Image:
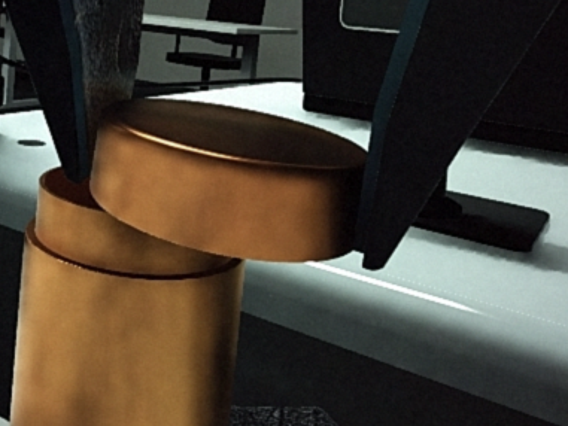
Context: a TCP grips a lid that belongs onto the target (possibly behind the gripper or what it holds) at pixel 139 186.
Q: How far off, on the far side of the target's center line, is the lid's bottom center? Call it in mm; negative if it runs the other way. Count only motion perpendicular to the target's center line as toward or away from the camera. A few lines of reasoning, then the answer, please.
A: Bottom at (220, 206), target at (139, 186)
Gap along the axis ≈ 3.2 mm
Pushed straight on, it lands at (218, 231)
Its miss has a component of 35.8 px nearer to the camera
Scale that way ≈ 2.07 px/mm
Offset = 35.8 / 2.07 = 17.3 mm
Final answer: -17.3

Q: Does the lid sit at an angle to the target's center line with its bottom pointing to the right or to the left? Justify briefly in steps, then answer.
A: Bottom at (220, 206)
10 mm back along its center line: (234, 129)
If it were straight, that would be at (228, 128)
The difference has a component of 5.5 px to the right
At about 8.17 px/mm, that's 5.5 / 8.17 = 0.7 mm
Its tail end leans asin(0.7 / 10) = 4° that way, so its bottom points to the left
Final answer: left

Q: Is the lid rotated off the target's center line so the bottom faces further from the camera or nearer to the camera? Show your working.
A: Bottom at (220, 206)
10 mm back along its center line: (234, 129)
If it were straight, that would be at (228, 128)
The difference has a component of 0.4 px nearer to the camera
At about 1.49 px/mm, that's 0.4 / 1.49 = 0.3 mm
Its tail end leans asin(0.3 / 10) = 2° that way, so its bottom points further from the camera
Final answer: further

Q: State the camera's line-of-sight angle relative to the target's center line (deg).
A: 75°
